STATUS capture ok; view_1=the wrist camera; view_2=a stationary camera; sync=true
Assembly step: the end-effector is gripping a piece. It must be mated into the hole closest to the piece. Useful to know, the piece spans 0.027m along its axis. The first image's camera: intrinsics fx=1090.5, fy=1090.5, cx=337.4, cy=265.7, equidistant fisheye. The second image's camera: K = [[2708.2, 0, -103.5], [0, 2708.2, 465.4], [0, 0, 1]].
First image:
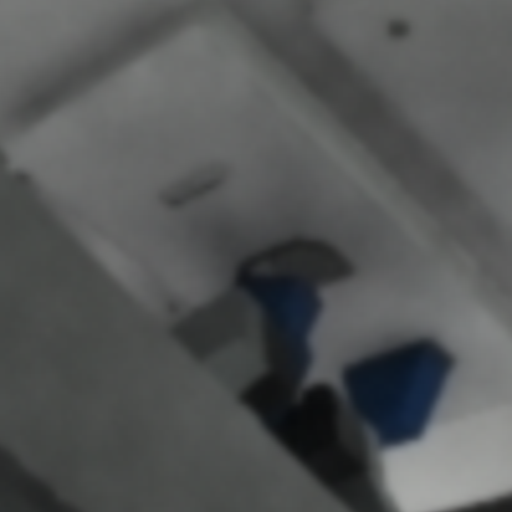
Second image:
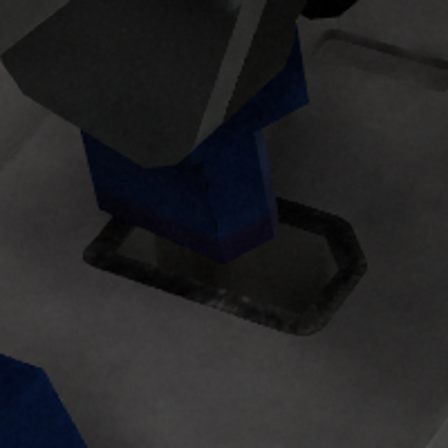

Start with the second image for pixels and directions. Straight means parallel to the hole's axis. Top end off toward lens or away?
away
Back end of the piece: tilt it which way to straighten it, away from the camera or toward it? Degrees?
Toward the camera, 14°
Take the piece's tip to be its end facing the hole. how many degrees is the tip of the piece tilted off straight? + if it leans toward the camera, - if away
+14°
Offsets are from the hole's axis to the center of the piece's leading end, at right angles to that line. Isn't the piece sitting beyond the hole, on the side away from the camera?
Yes
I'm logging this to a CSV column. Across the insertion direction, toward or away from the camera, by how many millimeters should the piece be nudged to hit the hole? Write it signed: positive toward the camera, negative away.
1.6
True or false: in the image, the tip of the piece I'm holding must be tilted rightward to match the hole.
False
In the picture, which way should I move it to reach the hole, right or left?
right
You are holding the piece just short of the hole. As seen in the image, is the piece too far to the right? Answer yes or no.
No
